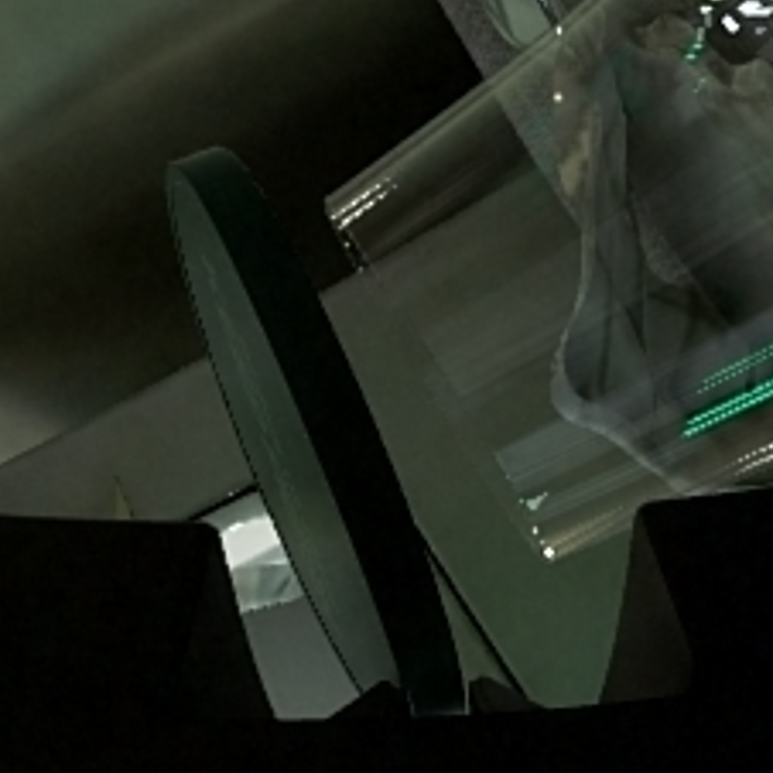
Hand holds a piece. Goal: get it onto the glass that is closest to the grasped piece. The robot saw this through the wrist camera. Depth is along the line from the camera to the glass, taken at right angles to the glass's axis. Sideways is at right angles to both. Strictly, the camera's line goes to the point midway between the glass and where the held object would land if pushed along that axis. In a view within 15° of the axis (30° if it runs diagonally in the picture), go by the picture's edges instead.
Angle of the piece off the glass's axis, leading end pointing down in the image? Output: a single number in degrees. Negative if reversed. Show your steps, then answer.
Leading end at (322, 446)
10 mm back along its center line: (254, 471)
If it were straight, that would be at (259, 481)
The difference has a component of 10.9 px up in the image
At about 7.31 px/mm, that's 10.9 / 7.31 = 1.5 mm
Its rear end leans asin(1.5 / 10) = 9° that way, so its leading end points down in the image
Answer: 9
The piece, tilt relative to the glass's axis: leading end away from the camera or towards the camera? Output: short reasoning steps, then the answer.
If it were straight, the piece would be seen about 93° from end-on
It's seen about 82° from end-on
Its rear end leans 93 - 82 = 11° towards the camera, so its leading end points away from the camera
Answer: away
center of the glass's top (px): (431, 384)
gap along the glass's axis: 18.6 mm
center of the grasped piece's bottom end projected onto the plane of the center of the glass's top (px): (440, 378)
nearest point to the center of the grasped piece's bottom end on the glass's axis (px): (331, 442)
